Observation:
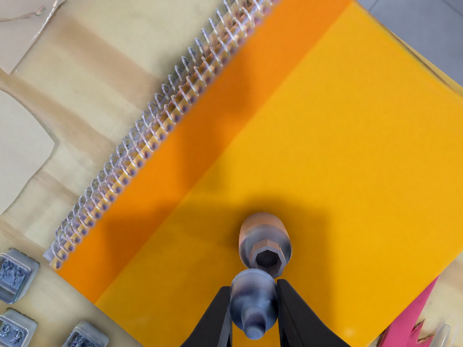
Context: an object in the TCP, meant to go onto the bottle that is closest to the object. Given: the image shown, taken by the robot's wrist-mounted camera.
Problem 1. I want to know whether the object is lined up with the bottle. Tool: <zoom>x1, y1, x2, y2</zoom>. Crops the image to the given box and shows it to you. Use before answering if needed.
<zoom>140, 187, 300, 347</zoom>
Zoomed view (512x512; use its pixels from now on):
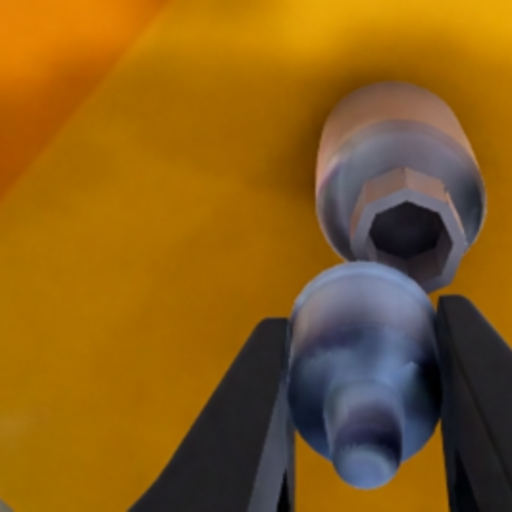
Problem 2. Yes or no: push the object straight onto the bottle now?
No. Swing the object's back end 5 degrees towards the camera, pivoting on its leading end. Shift the object 6 mm right and 9 mm towards the camera. Then push it straight on.
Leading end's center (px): [364, 331]
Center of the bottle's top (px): [408, 244]
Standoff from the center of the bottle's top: 2 mm
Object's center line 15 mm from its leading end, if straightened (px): [366, 404]
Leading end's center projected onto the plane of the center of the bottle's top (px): [364, 324]
